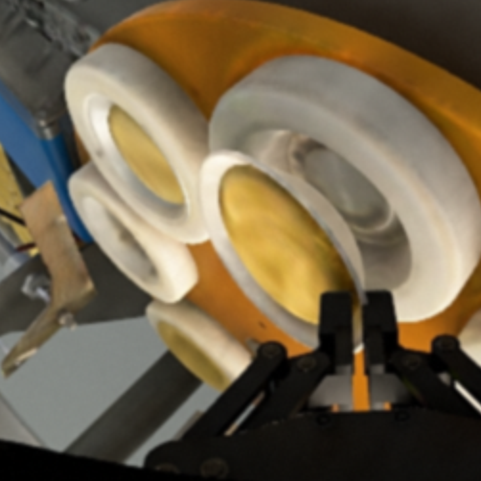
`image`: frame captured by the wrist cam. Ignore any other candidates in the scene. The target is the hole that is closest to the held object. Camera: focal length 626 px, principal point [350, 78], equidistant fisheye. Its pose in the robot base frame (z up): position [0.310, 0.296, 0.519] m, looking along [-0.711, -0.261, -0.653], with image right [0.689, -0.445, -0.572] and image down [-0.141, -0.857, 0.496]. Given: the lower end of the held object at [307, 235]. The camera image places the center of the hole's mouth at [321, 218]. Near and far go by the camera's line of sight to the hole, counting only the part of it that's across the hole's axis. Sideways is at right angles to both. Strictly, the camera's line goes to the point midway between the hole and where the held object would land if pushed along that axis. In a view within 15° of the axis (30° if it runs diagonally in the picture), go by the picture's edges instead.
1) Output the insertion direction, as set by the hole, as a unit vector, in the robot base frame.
[0.00, 0.00, -1.00]
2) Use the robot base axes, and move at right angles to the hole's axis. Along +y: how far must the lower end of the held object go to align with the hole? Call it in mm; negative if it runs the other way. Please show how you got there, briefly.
Move right ≈ -0.6 mm, along [0.49, -0.87, 0.00]
Move to the far side ≈ 6.6 mm, along [-0.87, -0.49, 0.00]
y: -0.6 × -0.87 + 6.6 × -0.49 = -2.7 mm
So: -2.7
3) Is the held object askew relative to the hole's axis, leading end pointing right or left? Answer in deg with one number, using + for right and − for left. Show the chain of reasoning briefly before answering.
Leading end at [307, 235]
10 mm back along its center line: [284, 252]
If it were straight, that would be at [287, 255]
The difference has a component of 4.3 px left
At about 3.25 px/mm, that's 4.3 / 3.25 = 1.3 mm
Its tail end leans asin(1.3 / 10) = 7° that way, so its leading end points right
So: 7
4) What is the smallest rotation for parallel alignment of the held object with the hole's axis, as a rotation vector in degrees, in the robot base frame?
[7, 3, 0]
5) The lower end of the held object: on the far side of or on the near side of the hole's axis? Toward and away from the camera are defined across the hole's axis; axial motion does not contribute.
Near side
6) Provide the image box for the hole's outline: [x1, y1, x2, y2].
[242, 130, 410, 293]
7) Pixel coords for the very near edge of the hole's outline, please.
[363, 174]
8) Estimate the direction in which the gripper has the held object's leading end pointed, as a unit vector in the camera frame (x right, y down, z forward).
[0.66, -0.39, 0.64]
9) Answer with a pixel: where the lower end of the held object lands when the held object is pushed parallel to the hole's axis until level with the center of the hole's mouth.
[329, 212]
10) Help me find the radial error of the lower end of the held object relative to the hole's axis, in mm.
6.6
